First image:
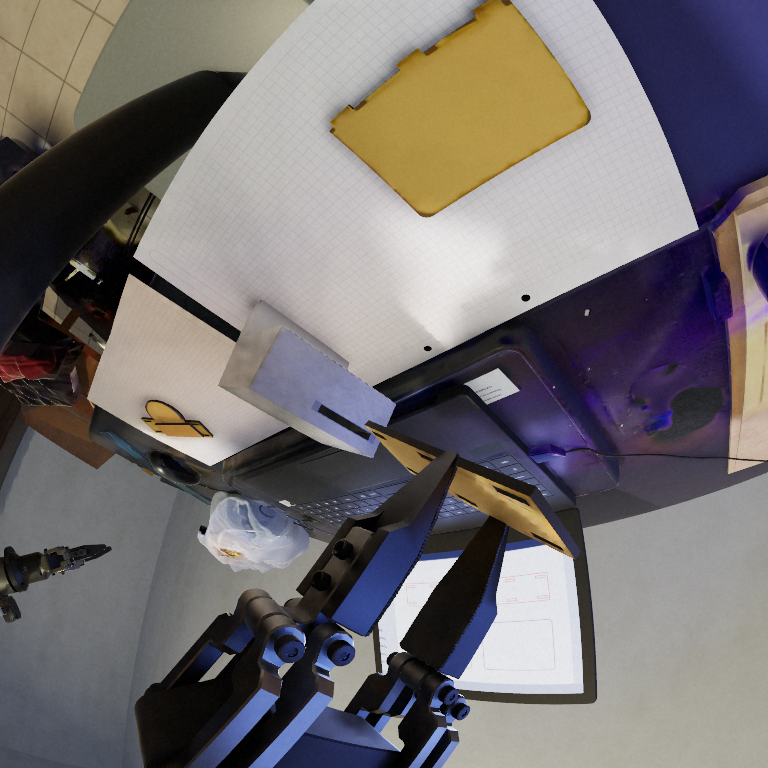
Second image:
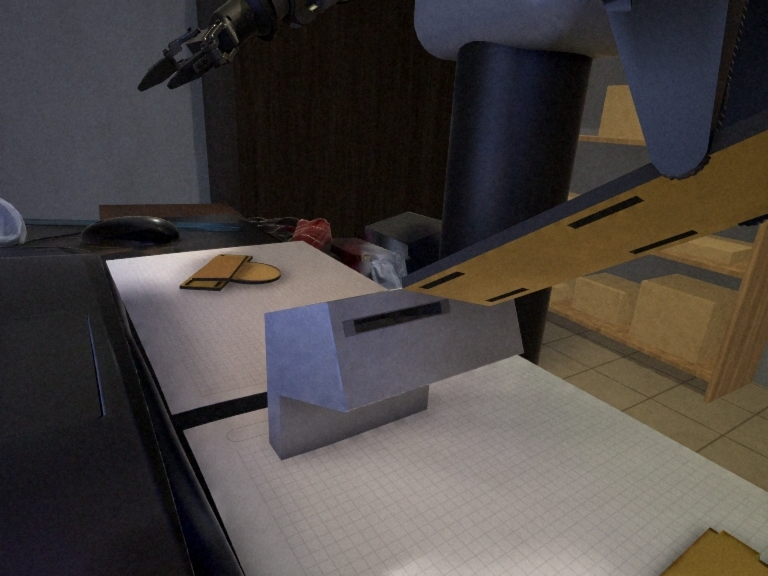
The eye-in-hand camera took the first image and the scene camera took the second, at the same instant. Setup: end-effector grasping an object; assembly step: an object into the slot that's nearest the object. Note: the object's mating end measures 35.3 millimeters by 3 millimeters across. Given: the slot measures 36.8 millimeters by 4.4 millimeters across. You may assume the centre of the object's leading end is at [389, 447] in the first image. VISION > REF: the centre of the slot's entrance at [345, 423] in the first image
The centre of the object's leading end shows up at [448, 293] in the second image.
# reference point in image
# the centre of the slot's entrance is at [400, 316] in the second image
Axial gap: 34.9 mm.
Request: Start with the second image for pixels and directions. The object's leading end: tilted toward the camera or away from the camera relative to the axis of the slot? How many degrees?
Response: toward, 9.2 deg
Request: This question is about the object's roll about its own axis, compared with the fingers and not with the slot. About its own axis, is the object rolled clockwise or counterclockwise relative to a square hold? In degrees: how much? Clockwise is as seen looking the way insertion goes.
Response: clockwise, 0.6 deg
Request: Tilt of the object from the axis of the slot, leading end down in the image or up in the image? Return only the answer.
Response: down
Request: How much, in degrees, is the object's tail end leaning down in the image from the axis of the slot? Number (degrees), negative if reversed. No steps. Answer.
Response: -10.1
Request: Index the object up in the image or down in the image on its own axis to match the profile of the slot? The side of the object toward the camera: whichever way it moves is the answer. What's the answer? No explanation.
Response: down
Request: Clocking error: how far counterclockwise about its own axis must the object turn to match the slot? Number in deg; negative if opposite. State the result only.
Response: 15.7
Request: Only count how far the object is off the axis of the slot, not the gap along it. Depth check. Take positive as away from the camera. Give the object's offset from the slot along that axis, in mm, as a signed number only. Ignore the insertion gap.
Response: -6.6
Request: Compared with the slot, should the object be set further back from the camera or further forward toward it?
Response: Further back
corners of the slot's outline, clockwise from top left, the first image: [321, 404], [371, 433], [368, 440], [317, 411]
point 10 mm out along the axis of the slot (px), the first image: [355, 425]
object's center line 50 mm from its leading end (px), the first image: [449, 476]
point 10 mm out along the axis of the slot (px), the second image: [417, 315]
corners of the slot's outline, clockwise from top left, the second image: [353, 320], [439, 301], [442, 313], [355, 333]
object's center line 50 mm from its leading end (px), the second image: [628, 225]
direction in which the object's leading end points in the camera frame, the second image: [-0.62, 0.28, 0.73]
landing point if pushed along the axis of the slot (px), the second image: [382, 302]
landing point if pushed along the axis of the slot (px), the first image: [349, 437]
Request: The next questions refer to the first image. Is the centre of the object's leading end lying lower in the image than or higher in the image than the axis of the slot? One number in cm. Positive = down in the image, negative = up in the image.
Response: 0.73
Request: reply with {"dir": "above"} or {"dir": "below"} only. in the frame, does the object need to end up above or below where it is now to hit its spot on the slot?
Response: {"dir": "above"}
